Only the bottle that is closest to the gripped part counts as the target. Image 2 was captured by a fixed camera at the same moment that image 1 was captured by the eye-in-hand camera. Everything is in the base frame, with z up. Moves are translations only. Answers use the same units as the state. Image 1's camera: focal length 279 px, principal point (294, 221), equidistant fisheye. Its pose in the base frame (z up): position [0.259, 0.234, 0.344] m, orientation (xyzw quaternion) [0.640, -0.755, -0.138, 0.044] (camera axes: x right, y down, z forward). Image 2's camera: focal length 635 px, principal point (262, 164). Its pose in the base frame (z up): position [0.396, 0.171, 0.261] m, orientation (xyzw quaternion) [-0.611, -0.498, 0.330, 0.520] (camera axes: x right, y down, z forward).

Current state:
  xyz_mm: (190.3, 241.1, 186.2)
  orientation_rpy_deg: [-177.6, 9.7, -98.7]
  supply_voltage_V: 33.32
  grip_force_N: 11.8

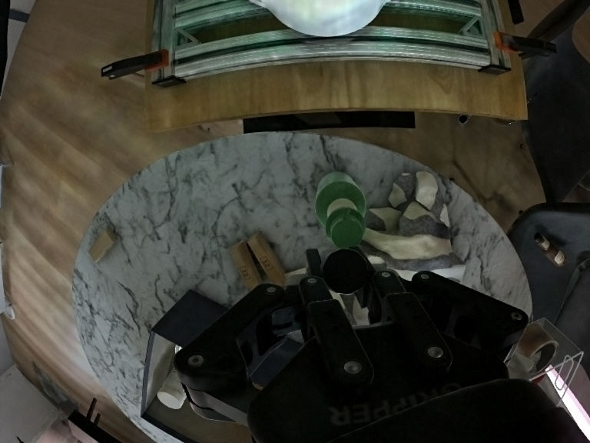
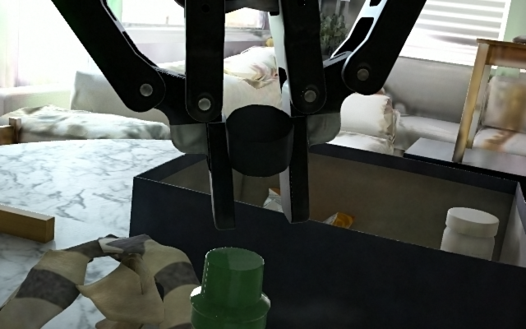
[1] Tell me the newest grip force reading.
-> 11.8 N
